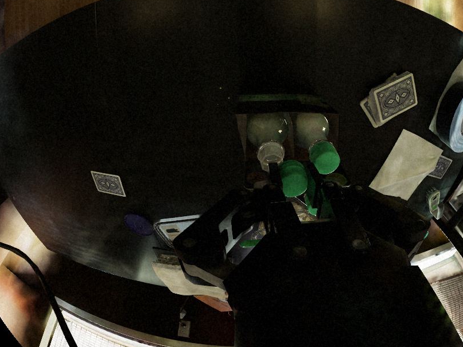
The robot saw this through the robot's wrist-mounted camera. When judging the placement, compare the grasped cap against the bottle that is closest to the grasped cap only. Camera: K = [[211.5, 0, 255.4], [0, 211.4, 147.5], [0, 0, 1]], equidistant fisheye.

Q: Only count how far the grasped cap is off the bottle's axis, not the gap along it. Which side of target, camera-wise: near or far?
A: Far.
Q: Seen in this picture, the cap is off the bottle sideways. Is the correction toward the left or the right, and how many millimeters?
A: Toward the left, 13.3 mm
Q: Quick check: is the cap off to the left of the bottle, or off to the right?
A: It's off to the right.
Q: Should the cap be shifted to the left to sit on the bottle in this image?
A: Yes
